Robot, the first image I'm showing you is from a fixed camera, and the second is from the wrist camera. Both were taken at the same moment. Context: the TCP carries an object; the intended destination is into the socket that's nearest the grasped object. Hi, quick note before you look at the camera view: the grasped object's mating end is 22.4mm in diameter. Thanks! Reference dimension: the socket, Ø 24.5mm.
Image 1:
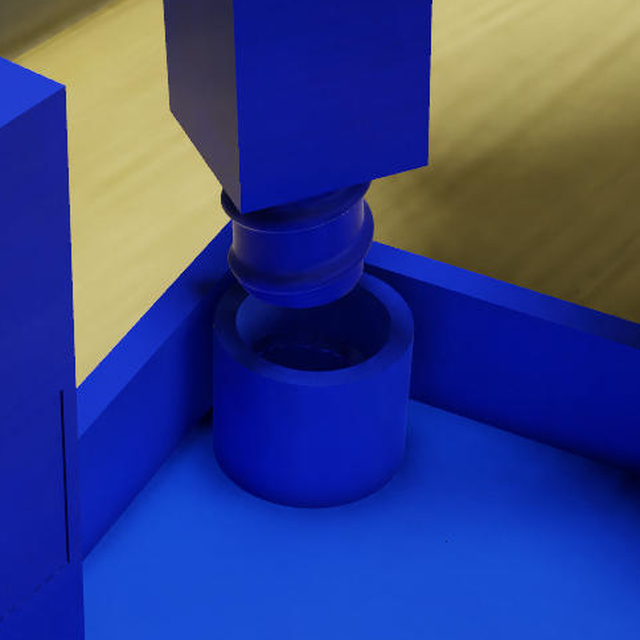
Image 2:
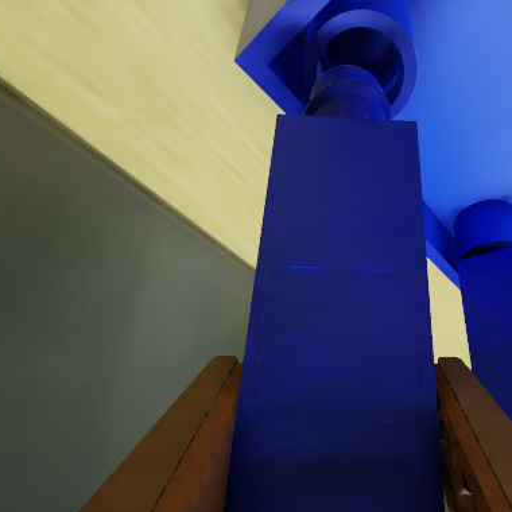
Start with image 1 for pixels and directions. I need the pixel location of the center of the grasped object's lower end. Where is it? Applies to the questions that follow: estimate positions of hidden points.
[297, 269]
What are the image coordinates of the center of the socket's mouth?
[313, 322]
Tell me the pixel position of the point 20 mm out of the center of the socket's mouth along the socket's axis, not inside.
[318, 218]
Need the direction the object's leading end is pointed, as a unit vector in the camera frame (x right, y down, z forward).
[0.03, 0.77, 0.63]
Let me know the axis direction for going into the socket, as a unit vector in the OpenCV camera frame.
[-0.01, 0.78, 0.62]
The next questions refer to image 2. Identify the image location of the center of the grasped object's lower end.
[346, 102]
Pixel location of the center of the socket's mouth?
[360, 78]
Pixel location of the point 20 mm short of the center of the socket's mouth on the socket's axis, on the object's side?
[360, 126]
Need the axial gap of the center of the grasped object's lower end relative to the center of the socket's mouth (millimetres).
8.3 mm
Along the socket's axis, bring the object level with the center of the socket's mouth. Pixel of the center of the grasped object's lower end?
[347, 83]
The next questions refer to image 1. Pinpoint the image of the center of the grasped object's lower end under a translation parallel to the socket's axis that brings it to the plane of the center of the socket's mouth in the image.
[296, 311]
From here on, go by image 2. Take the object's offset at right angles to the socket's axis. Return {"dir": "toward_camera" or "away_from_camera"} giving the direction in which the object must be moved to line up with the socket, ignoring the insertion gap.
{"dir": "toward_camera"}
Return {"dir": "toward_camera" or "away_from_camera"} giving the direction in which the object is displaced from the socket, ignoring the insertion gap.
{"dir": "away_from_camera"}
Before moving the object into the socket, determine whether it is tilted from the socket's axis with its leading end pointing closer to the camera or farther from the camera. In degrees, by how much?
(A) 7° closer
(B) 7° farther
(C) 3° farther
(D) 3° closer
D
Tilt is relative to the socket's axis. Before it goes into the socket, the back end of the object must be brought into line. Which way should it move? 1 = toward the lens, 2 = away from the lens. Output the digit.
1
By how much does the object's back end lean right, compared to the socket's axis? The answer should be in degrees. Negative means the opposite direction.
0
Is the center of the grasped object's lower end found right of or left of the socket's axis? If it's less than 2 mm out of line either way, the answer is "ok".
Left
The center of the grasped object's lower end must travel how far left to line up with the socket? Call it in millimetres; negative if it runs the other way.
-3.7
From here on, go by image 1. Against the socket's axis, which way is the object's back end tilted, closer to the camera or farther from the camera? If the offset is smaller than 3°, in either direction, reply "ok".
ok
